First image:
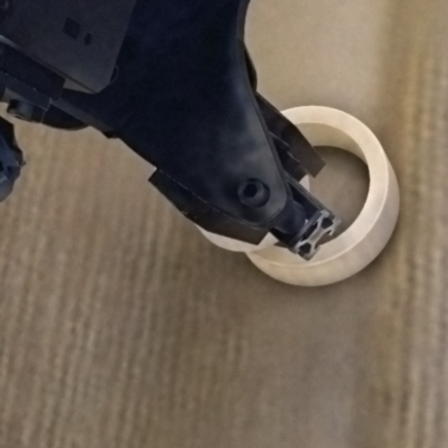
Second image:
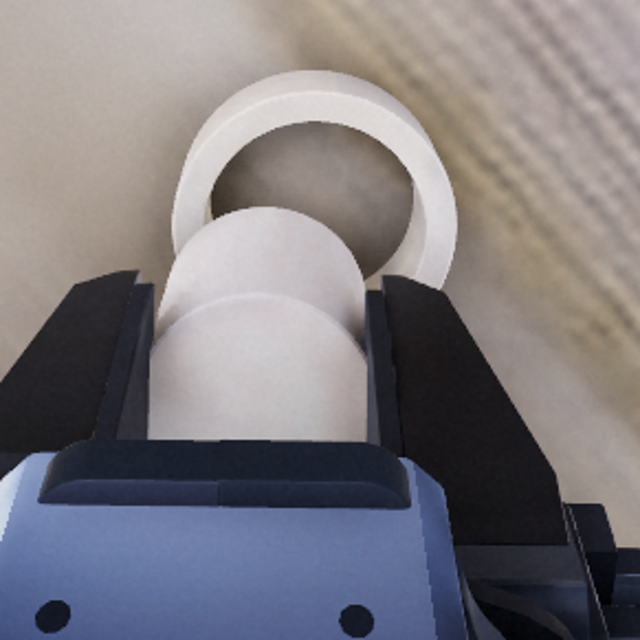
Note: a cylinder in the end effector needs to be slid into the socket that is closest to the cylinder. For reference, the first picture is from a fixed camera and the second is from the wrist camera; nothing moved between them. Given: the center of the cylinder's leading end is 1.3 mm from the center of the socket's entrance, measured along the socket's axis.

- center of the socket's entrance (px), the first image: (302, 184)
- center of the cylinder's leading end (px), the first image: (250, 195)
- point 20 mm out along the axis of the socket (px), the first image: (282, 151)
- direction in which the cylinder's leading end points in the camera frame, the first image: [0.21, 0.42, 0.88]
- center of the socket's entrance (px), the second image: (314, 230)
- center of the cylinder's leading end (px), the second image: (265, 302)
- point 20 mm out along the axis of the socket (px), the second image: (320, 286)
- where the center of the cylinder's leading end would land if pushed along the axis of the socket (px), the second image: (266, 298)
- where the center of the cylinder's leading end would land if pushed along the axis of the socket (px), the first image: (252, 197)
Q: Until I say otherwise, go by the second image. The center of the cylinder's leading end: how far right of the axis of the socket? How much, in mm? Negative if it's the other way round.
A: -7.5
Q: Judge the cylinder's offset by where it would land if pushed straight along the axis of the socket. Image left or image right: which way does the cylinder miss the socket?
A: Image left
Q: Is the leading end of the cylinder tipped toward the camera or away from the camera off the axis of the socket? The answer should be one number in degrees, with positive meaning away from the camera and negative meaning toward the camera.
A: 0
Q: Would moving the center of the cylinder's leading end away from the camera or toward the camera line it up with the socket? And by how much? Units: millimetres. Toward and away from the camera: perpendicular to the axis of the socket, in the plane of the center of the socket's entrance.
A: toward, 10.3 mm
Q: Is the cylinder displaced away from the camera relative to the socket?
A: Yes
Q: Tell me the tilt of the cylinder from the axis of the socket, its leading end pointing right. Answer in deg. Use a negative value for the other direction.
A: 1
